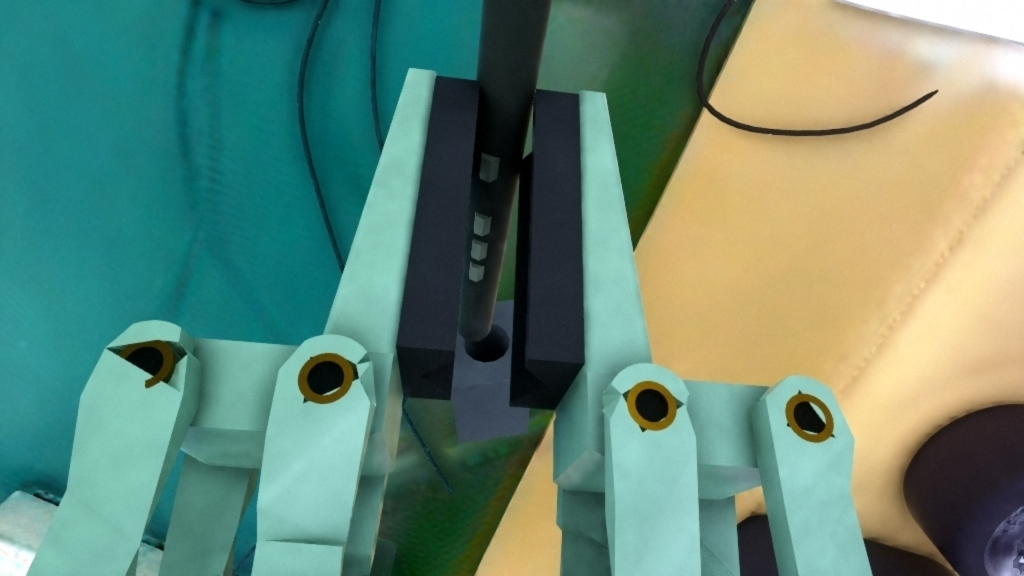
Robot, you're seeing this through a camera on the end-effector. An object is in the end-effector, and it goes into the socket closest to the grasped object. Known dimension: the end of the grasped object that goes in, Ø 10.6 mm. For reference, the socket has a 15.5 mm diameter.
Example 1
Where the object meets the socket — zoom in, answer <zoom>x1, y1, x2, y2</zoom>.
<zoom>400, 280, 570, 450</zoom>
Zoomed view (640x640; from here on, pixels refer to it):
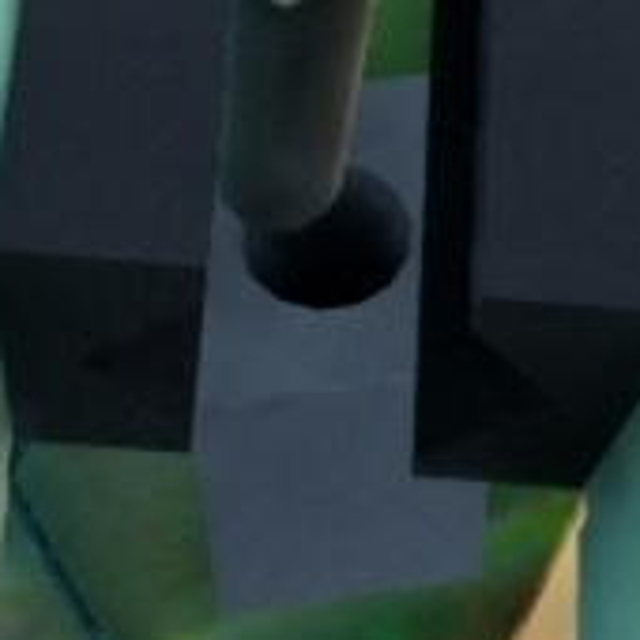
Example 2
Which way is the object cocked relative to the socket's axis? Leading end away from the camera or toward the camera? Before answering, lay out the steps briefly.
If it were straight, the object would be seen about 34° from end-on
It's seen about 28° from end-on
Its tail end leans 34 - 28 = 6° toward the camera, so its leading end points away from the camera
So: away
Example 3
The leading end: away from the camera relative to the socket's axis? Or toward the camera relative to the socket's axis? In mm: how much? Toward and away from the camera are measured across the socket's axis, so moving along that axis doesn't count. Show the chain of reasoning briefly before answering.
Leading end at (276, 181), socket at (325, 234)
Gap along the axis ≈ 14.2 mm
Pushed straight in, it lands at (281, 272)
Its miss has a component of 36.2 px toward the camera
Scale that way ≈ 9.71 px/mm
Offset = 36.2 / 9.71 = 3.7 mm
So: toward, 3.7 mm
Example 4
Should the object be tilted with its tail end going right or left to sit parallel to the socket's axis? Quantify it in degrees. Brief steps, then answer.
Leading end at (276, 181)
20 mm back along its center line: (292, 56)
If it were straight, that would be at (266, 32)
The difference has a component of 25.1 px right
At about 13.45 px/mm, that's 25.1 / 13.45 = 1.9 mm
Its tail end leans asin(1.9 / 20) = 5° that way, so its leading end points left
So: left, 5°
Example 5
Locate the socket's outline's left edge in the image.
(237, 238)
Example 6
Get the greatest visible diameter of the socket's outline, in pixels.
175 px
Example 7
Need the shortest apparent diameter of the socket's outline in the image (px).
146 px
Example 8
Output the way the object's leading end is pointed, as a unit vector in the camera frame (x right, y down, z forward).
[-0.12, 0.52, 0.84]
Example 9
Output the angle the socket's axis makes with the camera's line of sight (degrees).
32°
